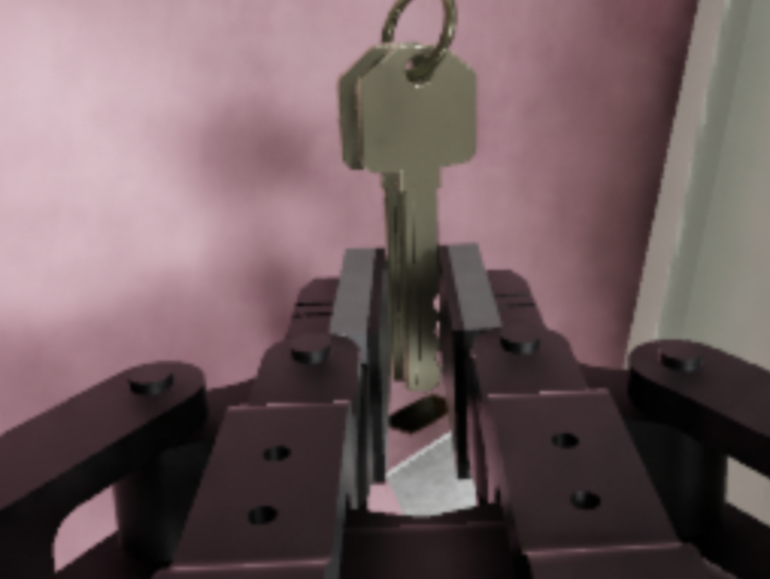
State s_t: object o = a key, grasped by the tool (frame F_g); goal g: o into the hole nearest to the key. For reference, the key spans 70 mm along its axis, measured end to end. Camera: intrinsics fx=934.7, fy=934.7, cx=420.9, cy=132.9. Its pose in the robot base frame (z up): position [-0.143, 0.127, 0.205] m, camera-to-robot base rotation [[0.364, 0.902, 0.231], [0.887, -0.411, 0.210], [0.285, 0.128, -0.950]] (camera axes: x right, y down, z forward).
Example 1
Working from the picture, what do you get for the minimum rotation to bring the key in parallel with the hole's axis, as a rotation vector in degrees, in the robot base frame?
[0, -5, 19]
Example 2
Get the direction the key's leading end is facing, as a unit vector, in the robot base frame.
[0.94, -0.33, -0.09]
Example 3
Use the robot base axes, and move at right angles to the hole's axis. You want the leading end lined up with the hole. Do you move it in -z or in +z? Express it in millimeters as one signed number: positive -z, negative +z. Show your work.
Move right ≈ -1.1 mm, along [0.00, 1.00, 0.10]
Move away from the camera ≈ -1.5 mm, along [0.00, 0.10, -1.00]
z: -1.1 × 0.1 + -1.5 × -1.0 = 1.4 mm
Answer: -1.4
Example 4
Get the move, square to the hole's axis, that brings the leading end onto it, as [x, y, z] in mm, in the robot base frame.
[0.0, -1.3, 1.4]
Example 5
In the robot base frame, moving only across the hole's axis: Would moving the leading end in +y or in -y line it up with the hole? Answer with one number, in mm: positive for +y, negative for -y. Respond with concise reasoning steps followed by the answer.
Move right ≈ -1.1 mm, along [0.00, 1.00, 0.10]
Move away from the camera ≈ -1.5 mm, along [0.00, 0.10, -1.00]
y: -1.1 × 1.0 + -1.5 × 0.1 = -1.2 mm
Answer: -1.2
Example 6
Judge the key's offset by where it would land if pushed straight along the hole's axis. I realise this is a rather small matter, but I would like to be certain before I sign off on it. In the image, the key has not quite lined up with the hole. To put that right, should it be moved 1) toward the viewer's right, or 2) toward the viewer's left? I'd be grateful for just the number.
2
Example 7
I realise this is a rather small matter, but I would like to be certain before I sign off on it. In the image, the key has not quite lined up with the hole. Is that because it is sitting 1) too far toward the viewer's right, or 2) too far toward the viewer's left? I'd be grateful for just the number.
1
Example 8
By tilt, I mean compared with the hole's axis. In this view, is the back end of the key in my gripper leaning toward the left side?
No
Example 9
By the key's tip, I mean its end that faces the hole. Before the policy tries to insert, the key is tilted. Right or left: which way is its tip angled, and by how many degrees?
Left, 20 degrees
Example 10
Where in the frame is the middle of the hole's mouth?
[419, 413]
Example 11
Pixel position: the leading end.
[414, 385]
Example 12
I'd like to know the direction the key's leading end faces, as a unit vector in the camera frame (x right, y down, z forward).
[0.02, 0.97, 0.23]
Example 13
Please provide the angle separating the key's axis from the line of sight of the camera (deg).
62
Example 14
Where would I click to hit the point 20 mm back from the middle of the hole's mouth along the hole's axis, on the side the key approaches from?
[376, 314]
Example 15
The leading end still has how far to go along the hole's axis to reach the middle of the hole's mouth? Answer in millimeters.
4.3 mm
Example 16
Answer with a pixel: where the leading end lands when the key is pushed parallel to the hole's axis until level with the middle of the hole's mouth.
[423, 406]
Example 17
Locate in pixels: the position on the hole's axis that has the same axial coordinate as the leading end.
[410, 392]
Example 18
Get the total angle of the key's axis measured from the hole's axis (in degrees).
20
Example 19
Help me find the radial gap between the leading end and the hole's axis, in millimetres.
1.9
